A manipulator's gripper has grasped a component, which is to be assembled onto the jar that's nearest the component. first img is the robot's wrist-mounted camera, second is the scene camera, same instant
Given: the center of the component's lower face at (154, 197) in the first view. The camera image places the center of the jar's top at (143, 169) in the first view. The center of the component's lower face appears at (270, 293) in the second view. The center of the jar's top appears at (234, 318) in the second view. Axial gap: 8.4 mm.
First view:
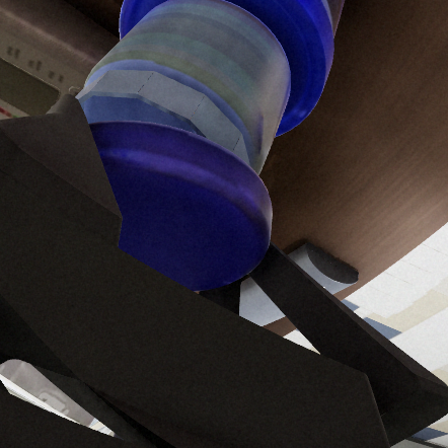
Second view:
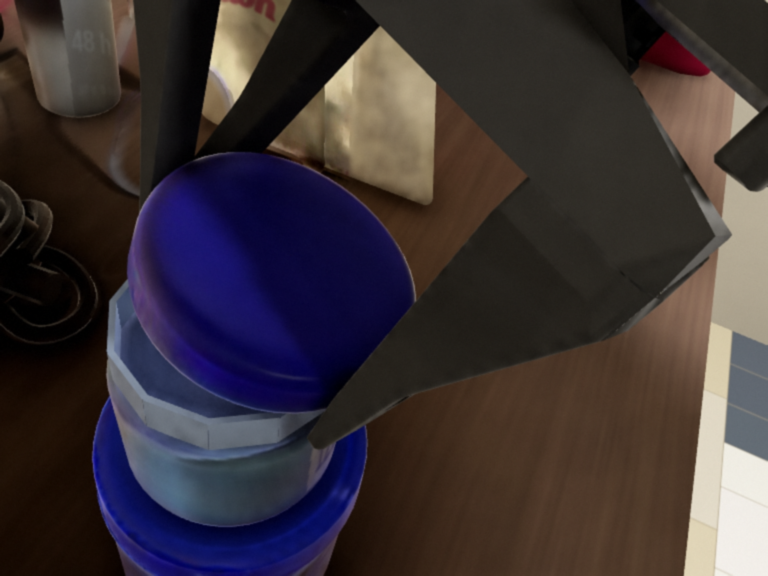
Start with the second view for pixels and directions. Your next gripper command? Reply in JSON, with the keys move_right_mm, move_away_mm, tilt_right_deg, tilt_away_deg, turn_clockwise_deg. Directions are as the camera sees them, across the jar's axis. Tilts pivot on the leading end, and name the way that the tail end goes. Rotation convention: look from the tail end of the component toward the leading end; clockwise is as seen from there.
{"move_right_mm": -7.5, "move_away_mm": -0.2, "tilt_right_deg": -14, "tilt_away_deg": 4, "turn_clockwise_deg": 0}
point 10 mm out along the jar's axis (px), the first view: (126, 195)
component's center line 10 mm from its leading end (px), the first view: (146, 229)
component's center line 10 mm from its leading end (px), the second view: (285, 265)
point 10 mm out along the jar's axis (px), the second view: (234, 288)
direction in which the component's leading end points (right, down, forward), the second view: [-0.41, 0.59, 0.70]
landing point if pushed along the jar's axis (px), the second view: (269, 318)
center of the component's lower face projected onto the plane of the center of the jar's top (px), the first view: (168, 174)
